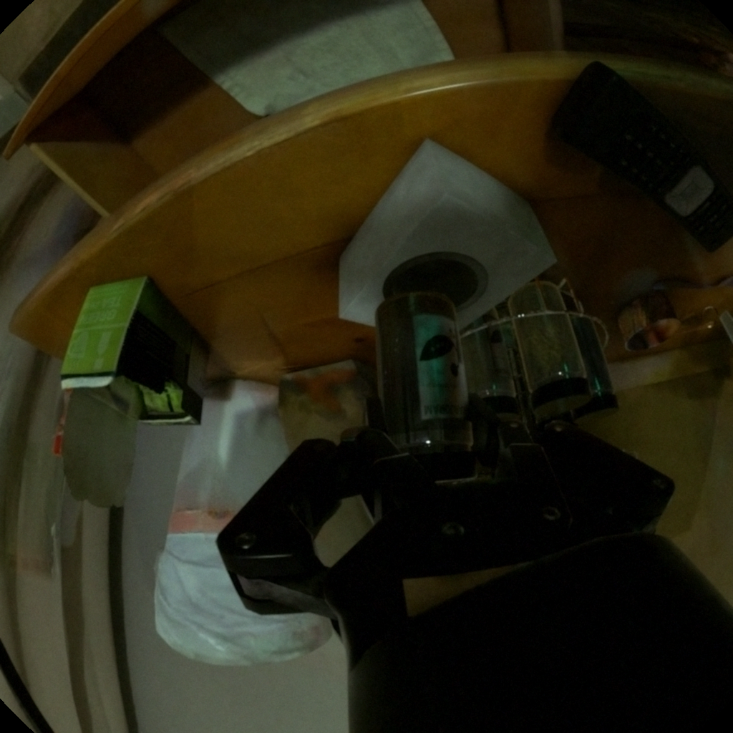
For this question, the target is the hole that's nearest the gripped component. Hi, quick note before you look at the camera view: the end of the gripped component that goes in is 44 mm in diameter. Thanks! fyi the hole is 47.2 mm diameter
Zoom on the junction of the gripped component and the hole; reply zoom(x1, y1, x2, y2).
zoom(230, 220, 550, 540)
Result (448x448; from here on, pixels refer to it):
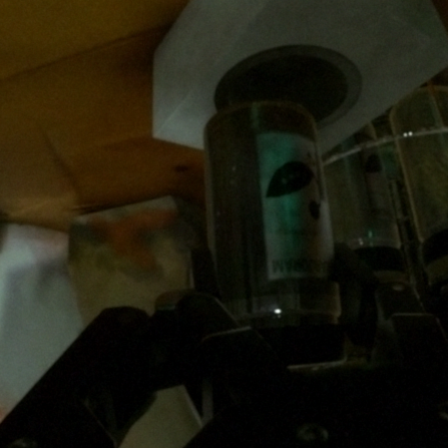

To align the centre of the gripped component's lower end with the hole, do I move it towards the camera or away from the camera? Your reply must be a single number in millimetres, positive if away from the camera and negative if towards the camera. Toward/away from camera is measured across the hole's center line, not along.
-5.7

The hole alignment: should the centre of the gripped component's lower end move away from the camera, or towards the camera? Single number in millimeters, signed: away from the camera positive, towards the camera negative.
-5.7

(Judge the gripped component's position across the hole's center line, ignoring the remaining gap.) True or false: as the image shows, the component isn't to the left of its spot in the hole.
False

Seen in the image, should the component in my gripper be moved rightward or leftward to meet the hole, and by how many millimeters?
Rightward, 13.5 mm

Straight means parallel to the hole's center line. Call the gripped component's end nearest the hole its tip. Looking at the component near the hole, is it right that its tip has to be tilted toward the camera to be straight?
No

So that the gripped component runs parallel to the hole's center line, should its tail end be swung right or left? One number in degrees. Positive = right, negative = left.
1

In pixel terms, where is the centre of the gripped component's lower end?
(258, 126)

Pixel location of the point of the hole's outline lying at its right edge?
(348, 88)

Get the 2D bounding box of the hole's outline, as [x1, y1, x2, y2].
[228, 55, 348, 129]

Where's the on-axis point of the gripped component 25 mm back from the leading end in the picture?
(265, 185)

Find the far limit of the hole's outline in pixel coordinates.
(292, 129)

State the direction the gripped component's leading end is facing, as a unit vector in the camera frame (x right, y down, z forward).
[-0.04, -0.93, 0.35]

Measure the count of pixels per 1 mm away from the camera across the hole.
1.5

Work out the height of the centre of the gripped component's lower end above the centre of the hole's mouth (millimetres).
8.4

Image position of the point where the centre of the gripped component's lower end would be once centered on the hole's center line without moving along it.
(292, 113)

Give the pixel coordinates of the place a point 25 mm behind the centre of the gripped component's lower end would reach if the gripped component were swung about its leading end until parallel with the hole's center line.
(265, 183)

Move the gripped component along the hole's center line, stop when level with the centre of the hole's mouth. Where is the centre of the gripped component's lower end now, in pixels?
(256, 109)

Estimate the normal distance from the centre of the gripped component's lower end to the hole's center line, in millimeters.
14.7
